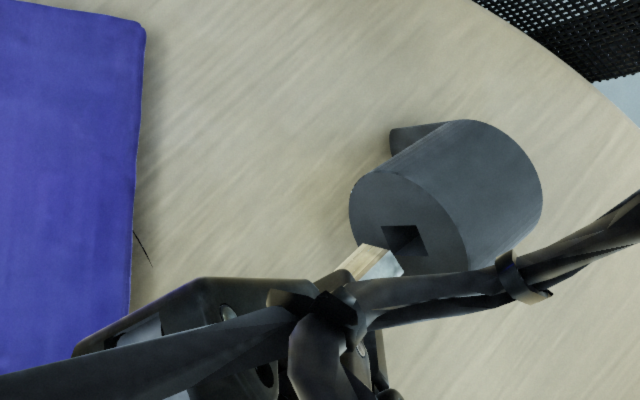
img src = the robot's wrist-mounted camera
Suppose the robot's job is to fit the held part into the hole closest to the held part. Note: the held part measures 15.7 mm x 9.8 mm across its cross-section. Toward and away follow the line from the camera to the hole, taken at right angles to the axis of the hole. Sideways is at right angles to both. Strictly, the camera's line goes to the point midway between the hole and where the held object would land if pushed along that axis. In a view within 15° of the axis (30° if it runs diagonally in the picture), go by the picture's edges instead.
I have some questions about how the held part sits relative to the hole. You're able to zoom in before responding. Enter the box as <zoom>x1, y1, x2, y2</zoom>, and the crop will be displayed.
<zoom>330, 180, 460, 310</zoom>
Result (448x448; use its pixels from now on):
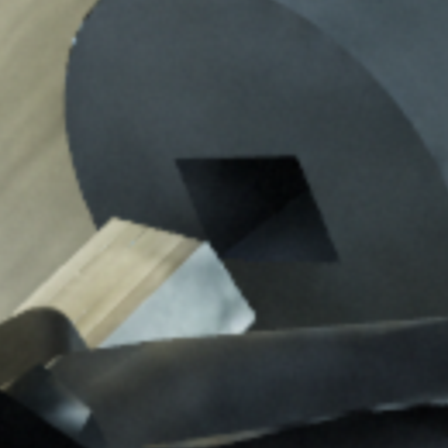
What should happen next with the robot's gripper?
Swing the held part's rear end 7° up in the image and 13° closer to the camera, pivoting on its leading end. Roll it 3° counterclockwise, as seen from its rear end. Shift the held part 3 mm closer to the camera. Then guide it straight in.
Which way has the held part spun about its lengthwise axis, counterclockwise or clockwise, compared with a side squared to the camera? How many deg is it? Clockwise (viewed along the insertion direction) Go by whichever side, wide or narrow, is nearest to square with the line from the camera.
32° clockwise
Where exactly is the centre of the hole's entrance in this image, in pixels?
(255, 209)
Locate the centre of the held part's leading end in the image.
(185, 264)
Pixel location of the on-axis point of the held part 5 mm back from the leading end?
(151, 298)
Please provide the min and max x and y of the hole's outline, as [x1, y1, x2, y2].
[173, 155, 341, 263]
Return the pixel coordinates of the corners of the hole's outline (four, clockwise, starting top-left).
(173, 158), (299, 155), (341, 263), (214, 259)
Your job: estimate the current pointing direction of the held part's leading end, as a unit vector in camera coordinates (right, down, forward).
[0.70, -0.62, 0.36]
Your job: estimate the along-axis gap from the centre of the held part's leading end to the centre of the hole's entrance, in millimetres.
8
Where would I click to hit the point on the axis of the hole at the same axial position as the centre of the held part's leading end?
(201, 251)
